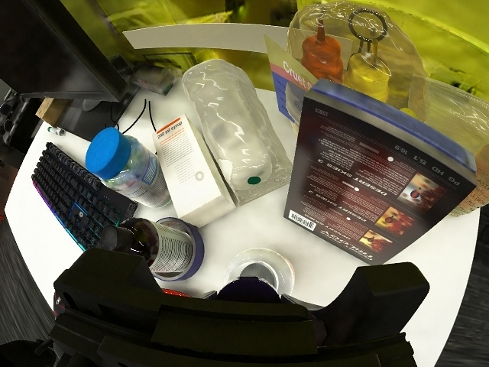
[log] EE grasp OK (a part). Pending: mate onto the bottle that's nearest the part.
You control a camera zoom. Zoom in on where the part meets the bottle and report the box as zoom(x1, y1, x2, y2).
zoom(160, 227, 300, 367)
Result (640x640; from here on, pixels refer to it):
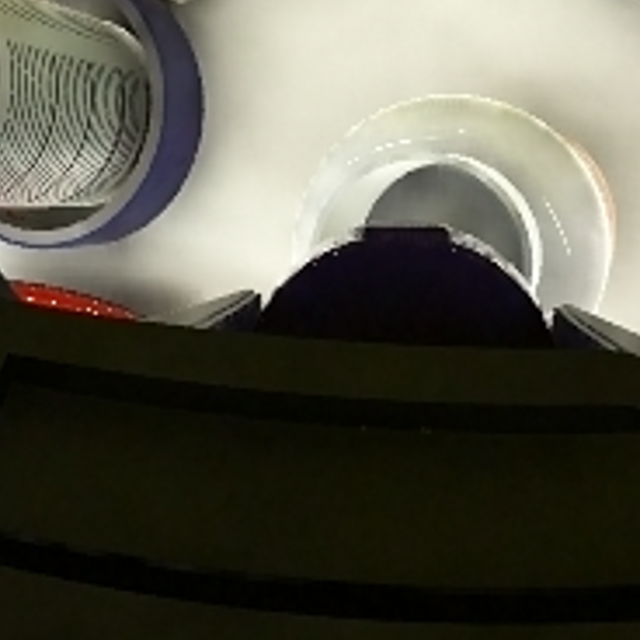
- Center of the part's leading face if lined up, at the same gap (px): (401, 269)
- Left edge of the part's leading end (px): (254, 361)
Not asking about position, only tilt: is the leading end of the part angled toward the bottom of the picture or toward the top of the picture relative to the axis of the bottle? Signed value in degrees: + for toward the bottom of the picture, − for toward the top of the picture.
-5
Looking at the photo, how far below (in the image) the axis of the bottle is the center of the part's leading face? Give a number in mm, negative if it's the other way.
15.3
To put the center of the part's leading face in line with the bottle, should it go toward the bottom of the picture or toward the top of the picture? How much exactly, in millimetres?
Up, 15.3 mm
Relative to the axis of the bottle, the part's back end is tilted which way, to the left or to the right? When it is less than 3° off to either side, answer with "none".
Right
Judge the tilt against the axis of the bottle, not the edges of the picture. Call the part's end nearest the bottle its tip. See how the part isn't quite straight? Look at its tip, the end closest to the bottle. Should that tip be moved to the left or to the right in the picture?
Right
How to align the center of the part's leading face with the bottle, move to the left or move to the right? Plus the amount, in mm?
Left, 0.2 mm
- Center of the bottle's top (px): (418, 262)
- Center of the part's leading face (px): (402, 362)
